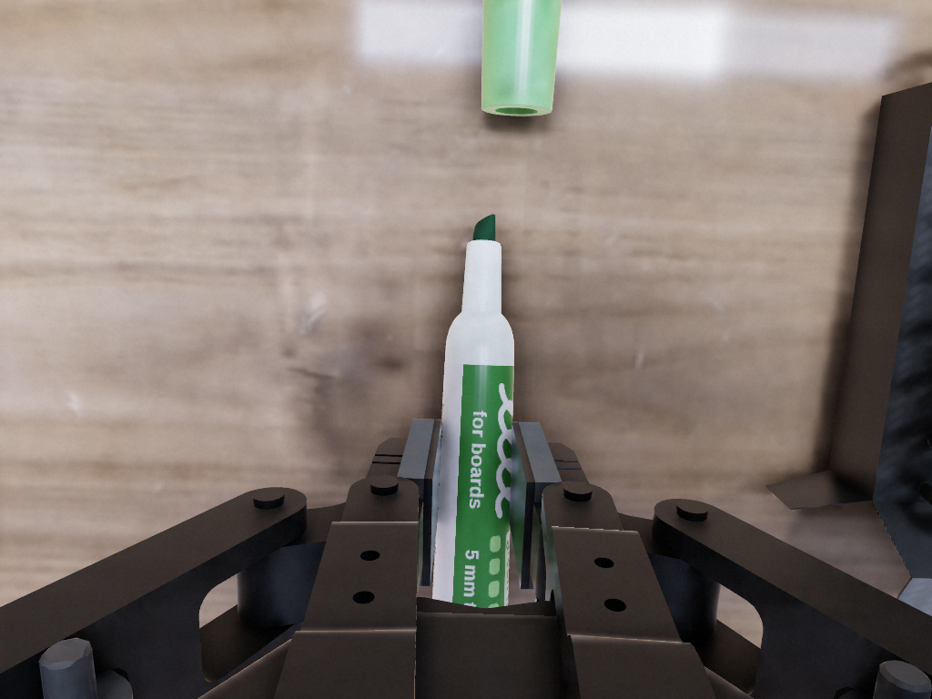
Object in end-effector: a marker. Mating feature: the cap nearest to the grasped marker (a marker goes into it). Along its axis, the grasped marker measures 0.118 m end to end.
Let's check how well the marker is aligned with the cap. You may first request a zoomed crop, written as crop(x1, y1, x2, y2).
crop(320, 60, 690, 430)
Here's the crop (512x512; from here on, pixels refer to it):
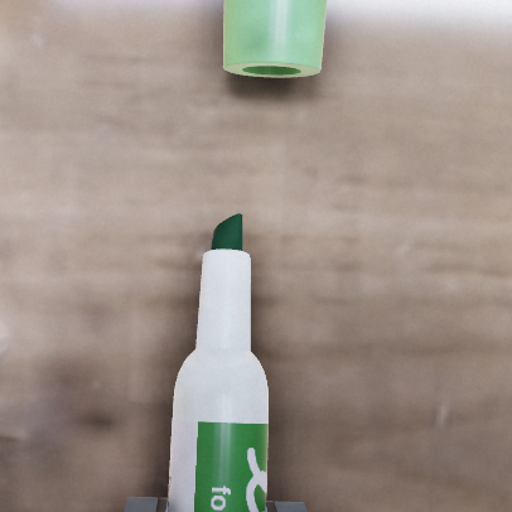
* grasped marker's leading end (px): (233, 213)
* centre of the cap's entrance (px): (271, 70)
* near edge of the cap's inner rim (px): (272, 65)
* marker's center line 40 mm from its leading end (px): (224, 451)
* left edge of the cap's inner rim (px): (241, 69)
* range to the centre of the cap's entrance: 15.8 cm
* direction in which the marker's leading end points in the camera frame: [0.04, -1.00, 0.01]
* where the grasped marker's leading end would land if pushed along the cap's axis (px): (239, 71)
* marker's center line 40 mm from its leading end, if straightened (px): (222, 443)

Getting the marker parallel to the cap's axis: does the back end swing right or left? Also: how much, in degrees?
left, 1 deg

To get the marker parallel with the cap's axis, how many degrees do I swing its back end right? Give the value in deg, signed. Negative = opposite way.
-1

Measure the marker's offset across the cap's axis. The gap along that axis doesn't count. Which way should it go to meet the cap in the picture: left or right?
Right

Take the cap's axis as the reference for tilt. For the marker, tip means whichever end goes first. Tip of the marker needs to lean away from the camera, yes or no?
No

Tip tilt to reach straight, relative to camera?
12° toward the camera.
